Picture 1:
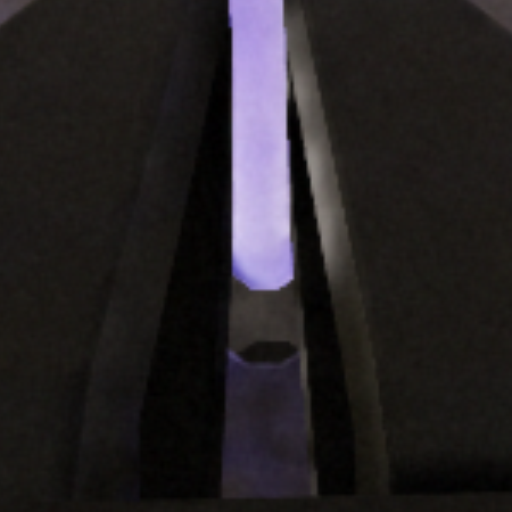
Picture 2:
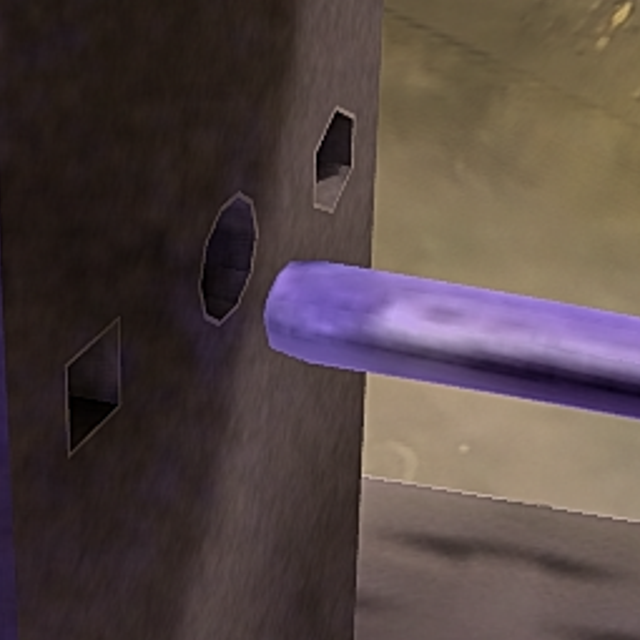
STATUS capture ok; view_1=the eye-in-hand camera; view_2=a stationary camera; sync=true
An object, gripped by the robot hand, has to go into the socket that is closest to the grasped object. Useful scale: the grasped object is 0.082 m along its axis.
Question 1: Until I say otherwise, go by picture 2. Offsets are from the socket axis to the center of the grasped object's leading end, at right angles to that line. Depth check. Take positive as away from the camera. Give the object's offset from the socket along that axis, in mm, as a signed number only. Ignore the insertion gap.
+1.3
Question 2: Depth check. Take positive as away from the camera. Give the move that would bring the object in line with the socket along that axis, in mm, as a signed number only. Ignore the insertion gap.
-1.3
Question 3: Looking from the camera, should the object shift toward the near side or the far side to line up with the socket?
Near side
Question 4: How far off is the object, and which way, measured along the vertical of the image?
2.3 mm toward the bottom
